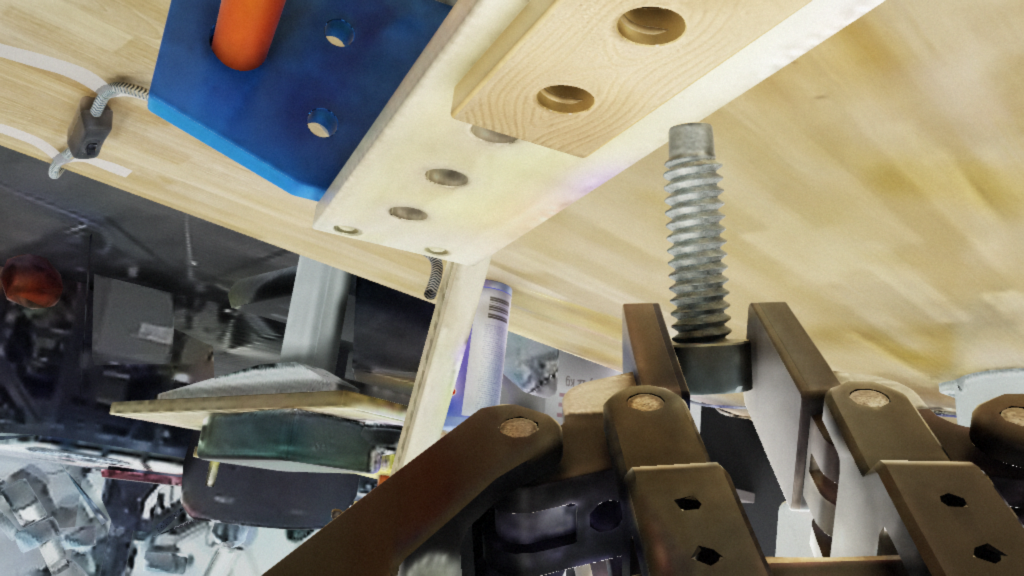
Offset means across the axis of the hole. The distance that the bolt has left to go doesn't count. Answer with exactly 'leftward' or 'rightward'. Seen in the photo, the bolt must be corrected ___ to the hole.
leftward
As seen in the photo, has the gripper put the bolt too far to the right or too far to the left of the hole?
It has put it too far to the right.
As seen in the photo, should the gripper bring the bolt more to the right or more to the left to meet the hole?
It should bring it more to the left.
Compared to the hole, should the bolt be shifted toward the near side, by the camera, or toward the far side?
Toward the near side, 1 mm.
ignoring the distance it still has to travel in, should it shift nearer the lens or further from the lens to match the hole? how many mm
nearer the lens, 1 mm
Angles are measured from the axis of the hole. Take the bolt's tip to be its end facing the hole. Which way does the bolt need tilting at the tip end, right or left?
Right
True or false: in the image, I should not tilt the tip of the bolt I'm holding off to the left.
True
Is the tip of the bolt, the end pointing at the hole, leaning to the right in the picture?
No
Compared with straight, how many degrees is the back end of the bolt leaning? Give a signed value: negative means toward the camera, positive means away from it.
+16°
